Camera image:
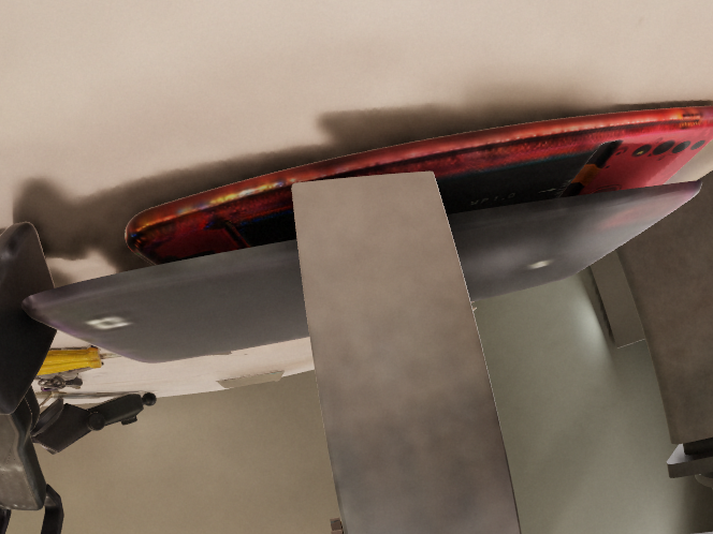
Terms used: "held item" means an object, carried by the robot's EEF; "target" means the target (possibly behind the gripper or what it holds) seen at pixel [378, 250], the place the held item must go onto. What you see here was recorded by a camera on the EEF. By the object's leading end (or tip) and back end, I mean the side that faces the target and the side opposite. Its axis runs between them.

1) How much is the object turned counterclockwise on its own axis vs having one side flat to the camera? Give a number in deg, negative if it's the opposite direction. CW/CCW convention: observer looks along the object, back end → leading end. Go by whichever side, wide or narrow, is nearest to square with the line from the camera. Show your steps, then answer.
Across its leading end, its midline runs from (86, 341) to (628, 236)
Square to the camera, that would run from (121, 351) to (658, 214)
So it's rolled about 12° clockwise
=> -12
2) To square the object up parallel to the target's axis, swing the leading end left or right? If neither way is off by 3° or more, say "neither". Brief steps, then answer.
Leading end at (391, 287)
10 mm back along its center line: (400, 324)
If it were straight, that would be at (400, 324)
The difference has a component of 0.2 px left
At about 3.96 px/mm, that's 0.2 / 3.96 = 0.1 mm
Its back end leans asin(0.1 / 10) = 1° that way, so its leading end points right
=> neither
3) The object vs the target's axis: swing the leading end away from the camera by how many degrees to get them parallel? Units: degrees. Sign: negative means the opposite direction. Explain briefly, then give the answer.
If it were straight, the object would be seen about 76° from end-on
It's seen about 76° from end-on
Its back end leans 76 - 76 = 0°
=> 0
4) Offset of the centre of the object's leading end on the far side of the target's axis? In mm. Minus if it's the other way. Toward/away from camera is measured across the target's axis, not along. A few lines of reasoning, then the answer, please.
Leading end at (391, 287), target at (378, 250)
Gap along the axis ≈ 11.9 mm
Pushed straight on, it lands at (380, 245)
Its miss has a component of 3.9 px closer to the camera
Scale that way ≈ 1.25 px/mm
Offset = 3.9 / 1.25 = 3.1 mm
=> -3.1
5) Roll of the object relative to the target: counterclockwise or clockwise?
clockwise
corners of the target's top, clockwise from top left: (123, 249), (608, 143), (517, 251), (235, 318)
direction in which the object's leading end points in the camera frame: [-0.23, -0.92, 0.31]
